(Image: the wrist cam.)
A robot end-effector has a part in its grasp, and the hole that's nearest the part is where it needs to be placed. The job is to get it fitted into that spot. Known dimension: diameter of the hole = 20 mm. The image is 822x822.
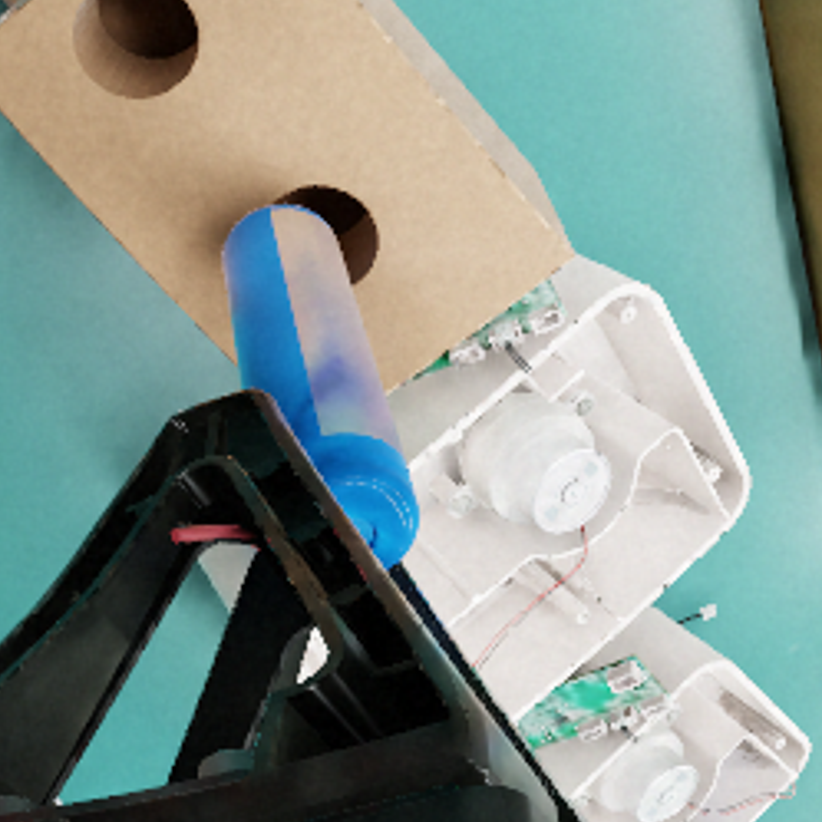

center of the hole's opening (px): (317, 242)
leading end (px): (279, 251)
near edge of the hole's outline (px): (319, 185)
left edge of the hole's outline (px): (255, 240)
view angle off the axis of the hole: 24 degrees
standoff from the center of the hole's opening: 4.9 mm
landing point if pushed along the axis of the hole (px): (280, 239)
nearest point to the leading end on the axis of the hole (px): (317, 254)
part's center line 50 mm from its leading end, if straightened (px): (269, 414)
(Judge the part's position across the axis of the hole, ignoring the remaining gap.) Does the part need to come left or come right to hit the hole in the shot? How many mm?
Right, 6.0 mm
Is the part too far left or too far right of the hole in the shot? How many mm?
Left, 6.0 mm
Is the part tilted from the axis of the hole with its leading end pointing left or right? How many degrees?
left, 8 degrees
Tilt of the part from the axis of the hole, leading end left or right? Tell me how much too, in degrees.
left, 8 degrees
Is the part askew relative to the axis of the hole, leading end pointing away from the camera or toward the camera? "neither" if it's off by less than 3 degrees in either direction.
toward
